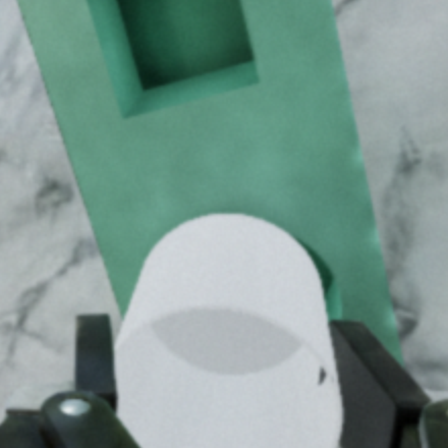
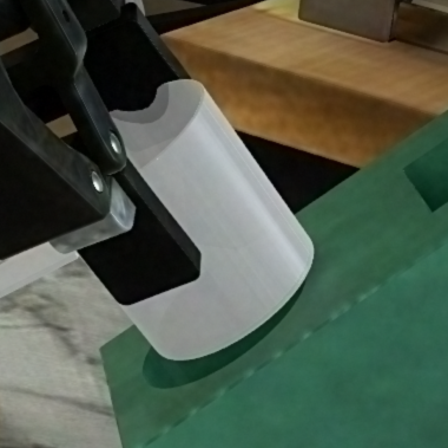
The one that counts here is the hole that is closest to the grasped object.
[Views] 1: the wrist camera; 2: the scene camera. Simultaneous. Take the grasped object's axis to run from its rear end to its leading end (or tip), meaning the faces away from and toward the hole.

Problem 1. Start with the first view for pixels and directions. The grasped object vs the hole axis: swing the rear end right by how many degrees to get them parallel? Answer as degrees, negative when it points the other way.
-1

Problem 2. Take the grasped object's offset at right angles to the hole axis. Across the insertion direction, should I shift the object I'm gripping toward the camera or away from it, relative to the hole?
I should shift it away from the camera.

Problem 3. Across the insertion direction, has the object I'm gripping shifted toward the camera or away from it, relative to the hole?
It has shifted toward the camera.
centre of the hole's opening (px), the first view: (245,309)
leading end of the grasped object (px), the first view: (228,297)
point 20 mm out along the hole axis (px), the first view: (240,350)
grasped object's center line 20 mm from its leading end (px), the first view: (224,336)
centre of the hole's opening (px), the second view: (223,321)
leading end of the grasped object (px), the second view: (235,298)
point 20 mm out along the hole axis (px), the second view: (176,258)
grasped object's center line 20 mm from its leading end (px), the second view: (189,235)
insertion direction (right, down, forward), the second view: [0.57, 0.74, 0.35]
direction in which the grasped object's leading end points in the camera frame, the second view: [0.56, 0.74, 0.37]
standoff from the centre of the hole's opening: 2.1 mm
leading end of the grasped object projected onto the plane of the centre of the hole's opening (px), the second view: (240,304)
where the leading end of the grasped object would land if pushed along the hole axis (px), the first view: (229,293)
